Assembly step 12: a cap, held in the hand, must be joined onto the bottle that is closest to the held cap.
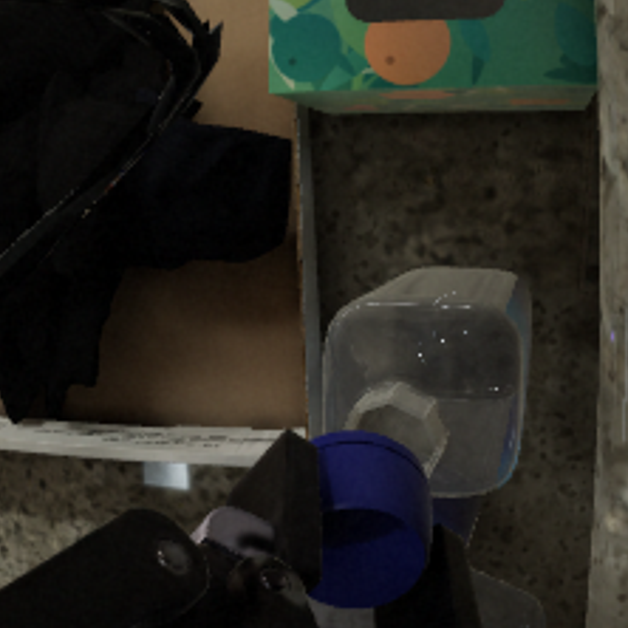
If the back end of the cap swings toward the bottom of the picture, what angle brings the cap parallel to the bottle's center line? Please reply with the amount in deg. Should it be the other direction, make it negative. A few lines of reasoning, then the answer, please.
Leading end at [351, 492]
20 mm back along its center line: [355, 556]
If it were straight, that would be at [325, 530]
The difference has a component of 26.5 px toward the bottom of the picture
At about 4.91 px/mm, that's 26.5 / 4.91 = 5.4 mm
Its back end leans asin(5.4 / 20) = 16° that way, so its leading end points toward the top of the picture
So: -16

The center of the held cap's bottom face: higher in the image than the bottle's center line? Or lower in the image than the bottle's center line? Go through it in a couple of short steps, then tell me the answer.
Leading end at [351, 492], bottle at [387, 449]
Gap along the axis ≈ 36.5 mm
Pushed straight on, it lands at [386, 441]
Its miss has a component of 8.2 px toward the top of the picture
Scale that way ≈ 3.85 px/mm
Offset = 8.2 / 3.85 = 2.1 mm
So: Higher

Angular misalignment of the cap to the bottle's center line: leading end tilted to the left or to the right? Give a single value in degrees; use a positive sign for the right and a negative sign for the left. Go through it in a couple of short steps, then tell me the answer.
Leading end at [351, 492]
20 mm back along its center line: [355, 556]
If it were straight, that would be at [325, 530]
The difference has a component of 28.0 px to the right
At about 5.36 px/mm, that's 28.0 / 5.36 = 5.2 mm
Its back end leans asin(5.2 / 20) = 15° that way, so its leading end points to the left
So: -15
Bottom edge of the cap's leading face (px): [351, 551]
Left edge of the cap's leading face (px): [273, 498]
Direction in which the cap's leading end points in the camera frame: [-0.09, -0.32, 0.94]
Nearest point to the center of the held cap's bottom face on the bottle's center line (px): [352, 502]
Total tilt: 22°
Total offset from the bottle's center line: 2.1 mm
